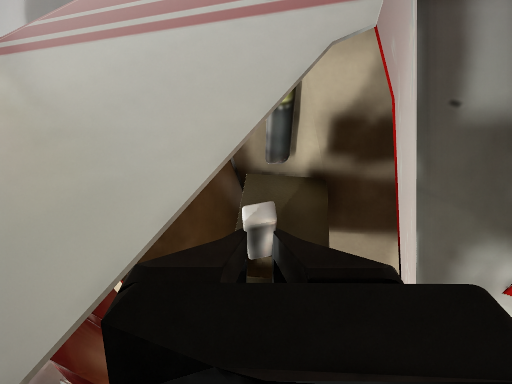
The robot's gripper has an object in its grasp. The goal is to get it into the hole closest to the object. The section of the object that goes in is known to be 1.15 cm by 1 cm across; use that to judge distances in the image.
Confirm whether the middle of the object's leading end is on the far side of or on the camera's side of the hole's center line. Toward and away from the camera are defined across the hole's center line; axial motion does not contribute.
far side

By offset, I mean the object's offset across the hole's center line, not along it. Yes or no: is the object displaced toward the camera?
No

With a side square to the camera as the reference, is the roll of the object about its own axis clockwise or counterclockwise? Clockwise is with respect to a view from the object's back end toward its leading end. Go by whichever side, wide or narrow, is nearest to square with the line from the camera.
counterclockwise
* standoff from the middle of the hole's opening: 7 mm
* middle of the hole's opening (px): [258, 266]
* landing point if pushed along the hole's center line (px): [258, 259]
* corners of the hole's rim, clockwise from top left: [245, 254], [273, 257], [271, 278], [242, 275]
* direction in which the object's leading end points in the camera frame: [0.01, 0.62, 0.78]

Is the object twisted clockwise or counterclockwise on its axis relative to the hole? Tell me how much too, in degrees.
counterclockwise, 12 degrees
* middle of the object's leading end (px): [258, 249]
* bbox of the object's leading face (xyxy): [247, 239, 269, 260]

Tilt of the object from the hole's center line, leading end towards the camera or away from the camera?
away
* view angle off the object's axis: 30 degrees
